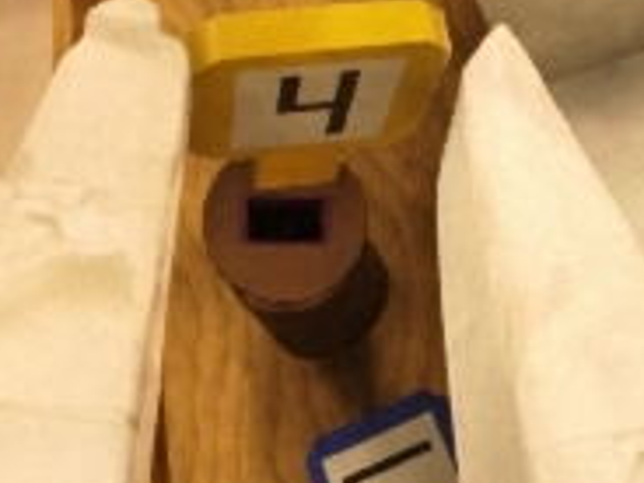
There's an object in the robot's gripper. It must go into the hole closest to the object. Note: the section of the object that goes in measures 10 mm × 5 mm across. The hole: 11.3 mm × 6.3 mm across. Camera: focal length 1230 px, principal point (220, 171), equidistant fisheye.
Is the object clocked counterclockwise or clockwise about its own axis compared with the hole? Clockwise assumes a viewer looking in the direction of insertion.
counterclockwise
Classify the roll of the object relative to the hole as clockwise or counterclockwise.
counterclockwise
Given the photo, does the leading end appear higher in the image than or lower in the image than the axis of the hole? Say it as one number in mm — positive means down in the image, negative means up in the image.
-2
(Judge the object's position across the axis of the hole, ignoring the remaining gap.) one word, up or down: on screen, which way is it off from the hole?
up
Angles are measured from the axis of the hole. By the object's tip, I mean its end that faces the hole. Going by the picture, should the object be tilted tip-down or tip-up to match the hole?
tip-up
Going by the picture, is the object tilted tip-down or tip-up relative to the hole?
tip-down
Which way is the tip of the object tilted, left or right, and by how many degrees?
Left, 3.9 degrees
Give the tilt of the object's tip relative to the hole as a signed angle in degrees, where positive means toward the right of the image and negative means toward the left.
-3.9°
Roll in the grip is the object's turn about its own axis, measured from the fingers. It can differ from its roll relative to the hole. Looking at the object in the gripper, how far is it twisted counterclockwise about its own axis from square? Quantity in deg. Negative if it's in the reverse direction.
9.6
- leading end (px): (290, 175)
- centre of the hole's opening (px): (284, 219)
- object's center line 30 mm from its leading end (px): (314, 68)
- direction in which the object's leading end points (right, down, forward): [-0.03, 0.37, 0.93]
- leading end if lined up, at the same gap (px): (286, 191)
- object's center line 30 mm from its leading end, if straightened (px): (294, 125)
